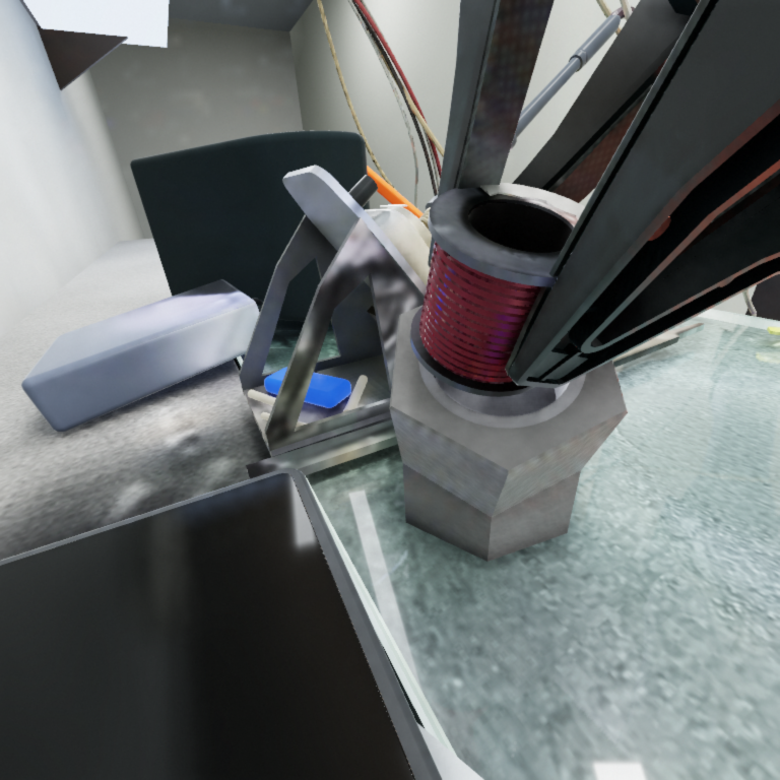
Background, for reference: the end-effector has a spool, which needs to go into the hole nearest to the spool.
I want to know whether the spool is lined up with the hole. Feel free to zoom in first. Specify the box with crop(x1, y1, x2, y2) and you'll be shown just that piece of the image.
crop(320, 210, 620, 510)
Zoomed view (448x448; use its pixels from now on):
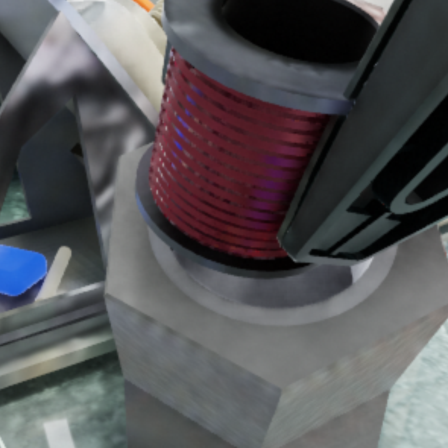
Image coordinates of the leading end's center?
[239, 196]
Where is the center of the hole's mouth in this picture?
[268, 218]
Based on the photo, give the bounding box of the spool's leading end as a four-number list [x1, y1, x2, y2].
[134, 132, 346, 278]
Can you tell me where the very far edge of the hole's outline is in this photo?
[278, 144]
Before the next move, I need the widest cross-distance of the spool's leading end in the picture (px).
216 px
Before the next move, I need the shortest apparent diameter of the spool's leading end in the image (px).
139 px
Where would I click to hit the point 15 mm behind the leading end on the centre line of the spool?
[271, 107]
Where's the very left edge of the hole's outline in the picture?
[166, 205]
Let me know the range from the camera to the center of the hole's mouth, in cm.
9.1 cm
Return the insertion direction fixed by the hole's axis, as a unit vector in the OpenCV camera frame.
[0.12, 0.54, 0.83]
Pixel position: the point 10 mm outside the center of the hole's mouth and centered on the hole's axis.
[276, 174]
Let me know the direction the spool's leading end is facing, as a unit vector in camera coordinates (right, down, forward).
[-0.08, 0.64, 0.76]
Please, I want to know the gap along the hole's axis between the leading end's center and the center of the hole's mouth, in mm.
7.1 mm
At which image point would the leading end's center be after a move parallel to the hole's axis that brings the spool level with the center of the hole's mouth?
[236, 226]
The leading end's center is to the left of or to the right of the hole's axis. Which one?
Left
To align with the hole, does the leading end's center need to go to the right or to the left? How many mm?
Right, 4.6 mm
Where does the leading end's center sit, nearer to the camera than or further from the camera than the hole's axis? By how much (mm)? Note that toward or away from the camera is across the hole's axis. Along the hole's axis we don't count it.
Nearer, 2.3 mm
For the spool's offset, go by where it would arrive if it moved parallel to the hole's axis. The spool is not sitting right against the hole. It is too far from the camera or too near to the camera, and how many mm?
Too near to the camera, by 2.3 mm.
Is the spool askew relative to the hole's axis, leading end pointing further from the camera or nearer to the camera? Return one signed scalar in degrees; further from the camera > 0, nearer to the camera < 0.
-10
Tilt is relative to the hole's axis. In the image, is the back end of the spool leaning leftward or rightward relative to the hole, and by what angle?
Rightward, 9°
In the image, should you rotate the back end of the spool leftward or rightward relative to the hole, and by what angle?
Leftward, 9°
